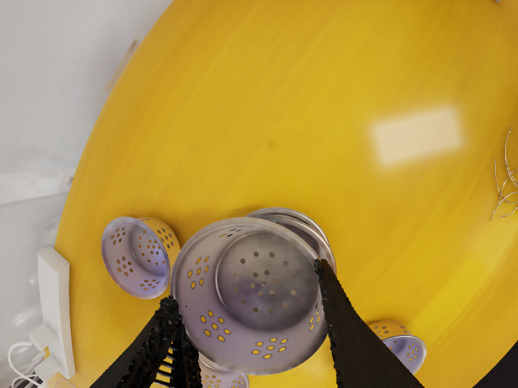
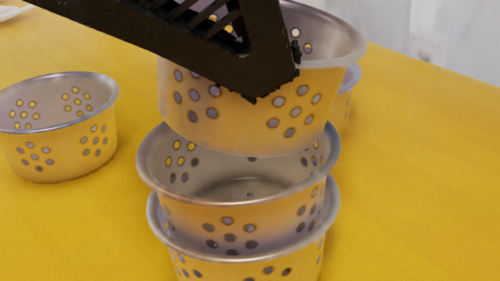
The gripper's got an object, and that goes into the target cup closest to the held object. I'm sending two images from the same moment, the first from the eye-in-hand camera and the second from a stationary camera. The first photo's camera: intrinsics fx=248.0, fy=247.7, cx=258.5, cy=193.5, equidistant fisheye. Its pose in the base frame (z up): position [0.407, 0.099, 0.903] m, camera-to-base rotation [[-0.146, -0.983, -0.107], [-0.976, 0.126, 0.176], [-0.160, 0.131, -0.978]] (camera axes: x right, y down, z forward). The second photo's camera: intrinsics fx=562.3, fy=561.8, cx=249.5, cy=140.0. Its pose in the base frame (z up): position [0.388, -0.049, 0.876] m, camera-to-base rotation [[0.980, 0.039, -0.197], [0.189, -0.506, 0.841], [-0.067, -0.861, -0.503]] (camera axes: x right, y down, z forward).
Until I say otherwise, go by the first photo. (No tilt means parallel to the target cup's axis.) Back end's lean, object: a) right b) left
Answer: b
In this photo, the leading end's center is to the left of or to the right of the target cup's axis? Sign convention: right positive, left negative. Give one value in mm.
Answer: -4.1
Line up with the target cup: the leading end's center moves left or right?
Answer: Right
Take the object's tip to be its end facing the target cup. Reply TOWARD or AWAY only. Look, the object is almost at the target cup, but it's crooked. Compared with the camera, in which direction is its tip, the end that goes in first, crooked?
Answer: AWAY
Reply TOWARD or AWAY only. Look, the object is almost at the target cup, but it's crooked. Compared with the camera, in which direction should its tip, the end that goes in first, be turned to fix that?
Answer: TOWARD
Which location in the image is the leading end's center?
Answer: (263, 283)
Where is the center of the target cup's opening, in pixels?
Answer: (273, 277)
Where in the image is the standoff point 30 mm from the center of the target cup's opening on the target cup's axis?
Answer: (266, 305)
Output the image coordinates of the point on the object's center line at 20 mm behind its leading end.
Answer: (254, 293)
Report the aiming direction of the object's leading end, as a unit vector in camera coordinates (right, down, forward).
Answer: [0.26, 0.08, 0.96]
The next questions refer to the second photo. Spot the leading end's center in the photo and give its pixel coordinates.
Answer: (240, 116)
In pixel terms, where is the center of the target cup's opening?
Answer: (237, 142)
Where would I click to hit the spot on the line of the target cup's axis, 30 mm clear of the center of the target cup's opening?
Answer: (230, 66)
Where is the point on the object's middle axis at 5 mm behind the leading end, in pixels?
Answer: (242, 104)
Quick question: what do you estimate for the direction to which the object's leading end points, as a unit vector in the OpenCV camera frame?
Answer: [-0.16, 0.86, 0.47]
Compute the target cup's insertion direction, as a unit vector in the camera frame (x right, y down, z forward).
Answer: [0.07, 0.86, 0.50]
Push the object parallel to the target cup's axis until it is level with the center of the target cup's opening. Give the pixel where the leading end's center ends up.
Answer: (242, 137)
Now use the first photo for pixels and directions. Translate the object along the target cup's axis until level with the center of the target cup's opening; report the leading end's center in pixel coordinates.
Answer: (266, 276)
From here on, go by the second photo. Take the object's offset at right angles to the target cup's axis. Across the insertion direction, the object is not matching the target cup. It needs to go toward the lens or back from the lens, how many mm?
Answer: Toward the lens, 3.6 mm.
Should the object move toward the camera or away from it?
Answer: toward
